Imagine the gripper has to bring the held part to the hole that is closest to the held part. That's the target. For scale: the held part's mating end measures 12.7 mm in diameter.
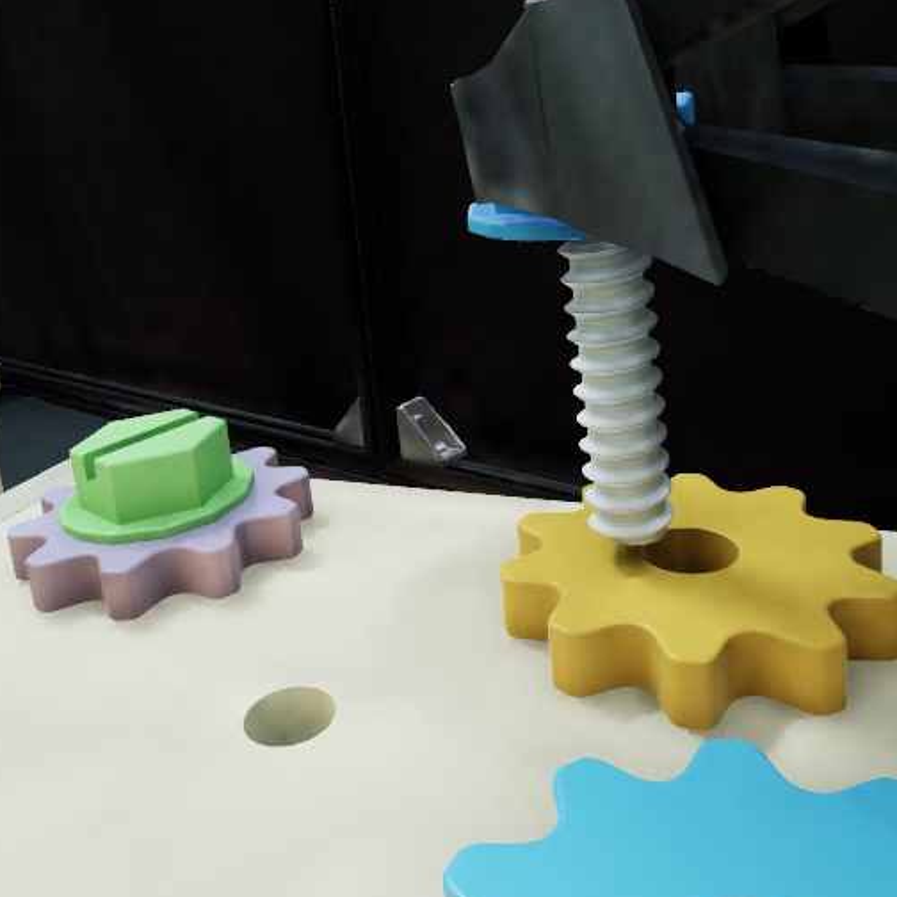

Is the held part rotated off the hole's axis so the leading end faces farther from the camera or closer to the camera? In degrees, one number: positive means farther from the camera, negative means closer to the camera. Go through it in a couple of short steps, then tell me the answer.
Leading end at (627, 529)
30 mm back along its center line: (607, 329)
If it were straight, that would be at (614, 325)
The difference has a component of 2.9 px closer to the camera
At about 1.94 px/mm, that's 2.9 / 1.94 = 1.5 mm
Its rear end leans asin(1.5 / 30) = 3° that way, so its leading end points farther from the camera
Answer: 3
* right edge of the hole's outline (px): (739, 549)
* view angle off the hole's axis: 62°
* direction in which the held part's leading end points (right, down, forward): [0.15, 0.96, 0.25]
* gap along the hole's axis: 3.7 mm
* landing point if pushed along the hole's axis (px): (628, 553)
